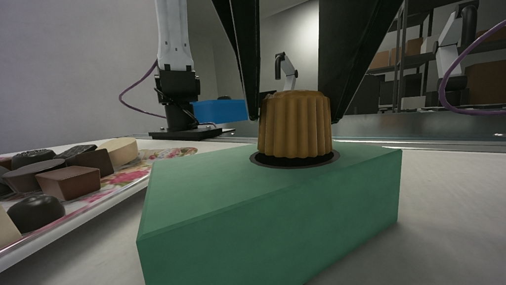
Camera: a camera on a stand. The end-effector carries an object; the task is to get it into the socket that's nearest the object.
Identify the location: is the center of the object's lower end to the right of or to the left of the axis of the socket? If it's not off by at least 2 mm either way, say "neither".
neither
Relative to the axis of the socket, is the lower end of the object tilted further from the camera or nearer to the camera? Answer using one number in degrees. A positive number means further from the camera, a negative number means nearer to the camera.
-1
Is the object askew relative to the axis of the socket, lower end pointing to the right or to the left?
Left
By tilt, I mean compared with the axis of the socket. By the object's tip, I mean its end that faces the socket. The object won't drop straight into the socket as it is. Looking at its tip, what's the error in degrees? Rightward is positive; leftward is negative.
-3°
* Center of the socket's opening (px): (292, 154)
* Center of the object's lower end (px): (293, 148)
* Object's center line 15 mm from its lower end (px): (294, 110)
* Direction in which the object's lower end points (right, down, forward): [0.03, 0.98, 0.18]
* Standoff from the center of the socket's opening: 1.7 mm
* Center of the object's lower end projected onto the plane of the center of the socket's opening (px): (293, 152)
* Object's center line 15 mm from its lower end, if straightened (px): (292, 110)
